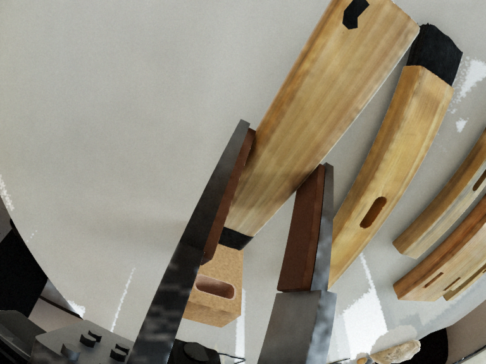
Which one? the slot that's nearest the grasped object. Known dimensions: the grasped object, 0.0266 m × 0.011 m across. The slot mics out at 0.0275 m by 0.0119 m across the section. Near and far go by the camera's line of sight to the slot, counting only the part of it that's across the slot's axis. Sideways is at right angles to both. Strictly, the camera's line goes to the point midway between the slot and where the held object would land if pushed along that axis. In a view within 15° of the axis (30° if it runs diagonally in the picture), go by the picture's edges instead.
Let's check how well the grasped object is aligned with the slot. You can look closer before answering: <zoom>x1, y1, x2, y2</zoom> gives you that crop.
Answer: <zoom>110, 100, 370, 360</zoom>
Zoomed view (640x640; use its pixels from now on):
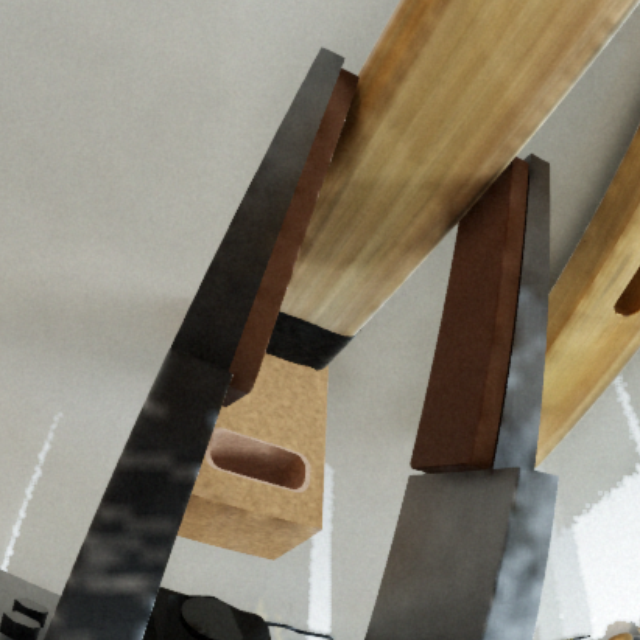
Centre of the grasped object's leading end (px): (277, 339)
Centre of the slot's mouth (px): (259, 460)
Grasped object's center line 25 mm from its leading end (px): (317, 284)
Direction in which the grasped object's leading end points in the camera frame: [-0.39, 0.63, 0.67]
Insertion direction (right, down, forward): [-0.46, 0.72, 0.51]
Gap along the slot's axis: 35.5 mm
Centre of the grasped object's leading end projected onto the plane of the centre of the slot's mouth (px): (225, 409)

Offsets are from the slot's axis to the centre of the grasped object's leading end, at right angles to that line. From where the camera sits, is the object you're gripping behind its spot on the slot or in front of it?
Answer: Behind

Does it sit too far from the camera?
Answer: Yes.

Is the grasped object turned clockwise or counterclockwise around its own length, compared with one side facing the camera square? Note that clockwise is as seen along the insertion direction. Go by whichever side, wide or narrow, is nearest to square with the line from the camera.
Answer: Counterclockwise

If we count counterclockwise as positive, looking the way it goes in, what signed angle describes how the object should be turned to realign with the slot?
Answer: 3.2°

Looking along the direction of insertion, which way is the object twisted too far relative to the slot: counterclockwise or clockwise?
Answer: clockwise

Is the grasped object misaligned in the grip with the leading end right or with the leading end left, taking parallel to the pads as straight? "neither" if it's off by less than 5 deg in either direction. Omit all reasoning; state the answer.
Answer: neither

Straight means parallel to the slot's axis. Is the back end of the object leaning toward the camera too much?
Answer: Yes
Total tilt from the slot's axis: 11.5 deg
